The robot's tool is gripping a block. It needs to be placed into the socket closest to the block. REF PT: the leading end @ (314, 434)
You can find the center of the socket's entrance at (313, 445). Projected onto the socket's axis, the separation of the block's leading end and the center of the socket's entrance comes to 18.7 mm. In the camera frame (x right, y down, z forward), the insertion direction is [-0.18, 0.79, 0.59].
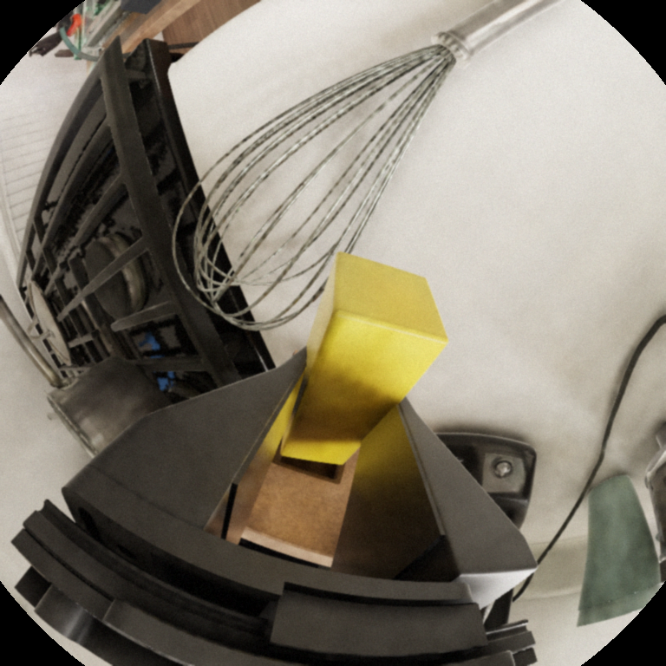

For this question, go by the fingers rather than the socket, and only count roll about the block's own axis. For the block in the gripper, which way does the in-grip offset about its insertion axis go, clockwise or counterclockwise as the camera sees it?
counterclockwise
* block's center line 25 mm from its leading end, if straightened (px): (322, 399)
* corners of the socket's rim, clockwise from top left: (294, 414), (349, 431), (336, 480), (273, 459)

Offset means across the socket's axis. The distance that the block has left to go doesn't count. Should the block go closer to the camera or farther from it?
Farther
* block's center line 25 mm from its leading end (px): (328, 407)

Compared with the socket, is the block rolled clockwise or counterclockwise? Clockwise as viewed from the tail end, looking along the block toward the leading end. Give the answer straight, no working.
counterclockwise

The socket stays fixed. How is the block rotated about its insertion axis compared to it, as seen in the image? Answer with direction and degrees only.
counterclockwise 13.7 degrees

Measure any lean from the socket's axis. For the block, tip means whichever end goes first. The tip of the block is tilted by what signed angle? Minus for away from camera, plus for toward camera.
-6.6°

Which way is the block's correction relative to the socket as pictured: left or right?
Right
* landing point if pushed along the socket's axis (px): (309, 453)
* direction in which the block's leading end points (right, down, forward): [-0.28, 0.68, 0.67]

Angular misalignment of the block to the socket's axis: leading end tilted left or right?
left

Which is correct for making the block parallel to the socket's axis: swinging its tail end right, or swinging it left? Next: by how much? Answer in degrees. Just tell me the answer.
7.0 deg left
